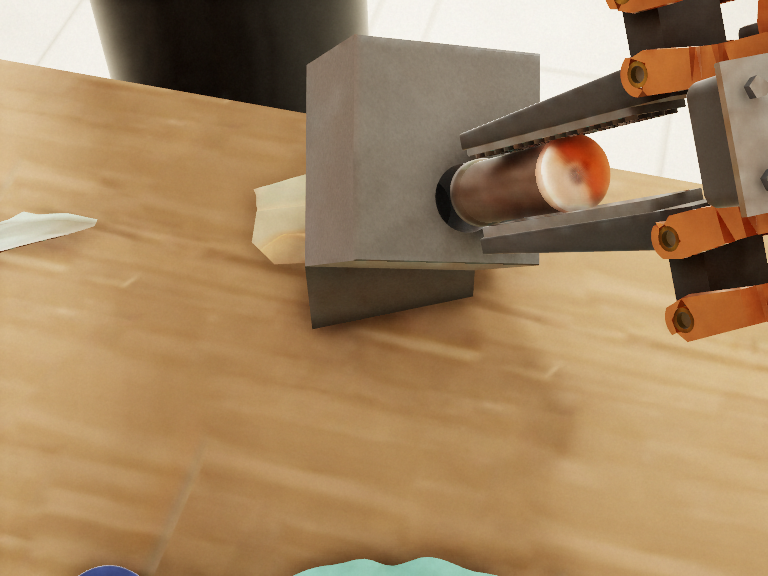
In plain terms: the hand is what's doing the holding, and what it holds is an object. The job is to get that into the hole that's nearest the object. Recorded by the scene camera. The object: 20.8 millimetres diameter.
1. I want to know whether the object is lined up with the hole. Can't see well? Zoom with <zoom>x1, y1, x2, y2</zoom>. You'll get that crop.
<zoom>380, 50, 630, 300</zoom>
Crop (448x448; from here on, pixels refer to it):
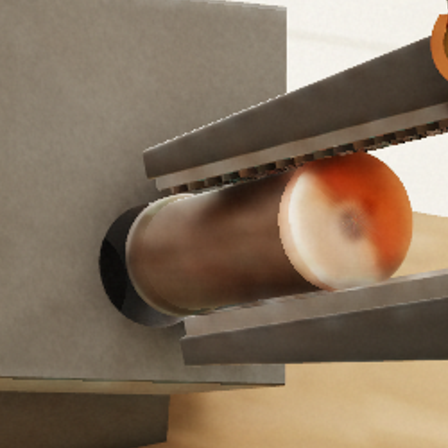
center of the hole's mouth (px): (155,265)
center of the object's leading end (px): (178,256)
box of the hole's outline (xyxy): [99, 203, 210, 327]
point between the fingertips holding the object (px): (223,247)
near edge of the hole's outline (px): (100,277)
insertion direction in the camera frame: [-0.37, 0.02, 0.93]
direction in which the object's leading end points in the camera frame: [-0.36, 0.01, 0.93]
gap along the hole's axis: 6 mm
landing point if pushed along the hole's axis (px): (162,260)
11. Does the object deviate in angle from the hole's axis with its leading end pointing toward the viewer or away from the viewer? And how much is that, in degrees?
away, 1 degree
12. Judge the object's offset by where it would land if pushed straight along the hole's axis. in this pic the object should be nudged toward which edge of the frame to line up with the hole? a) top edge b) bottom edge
b
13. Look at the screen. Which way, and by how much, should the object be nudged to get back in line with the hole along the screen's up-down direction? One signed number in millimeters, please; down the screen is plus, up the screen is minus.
+1 mm
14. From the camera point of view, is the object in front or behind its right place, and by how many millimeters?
Behind, 1 mm
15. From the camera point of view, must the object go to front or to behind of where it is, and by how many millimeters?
To front, 1 mm
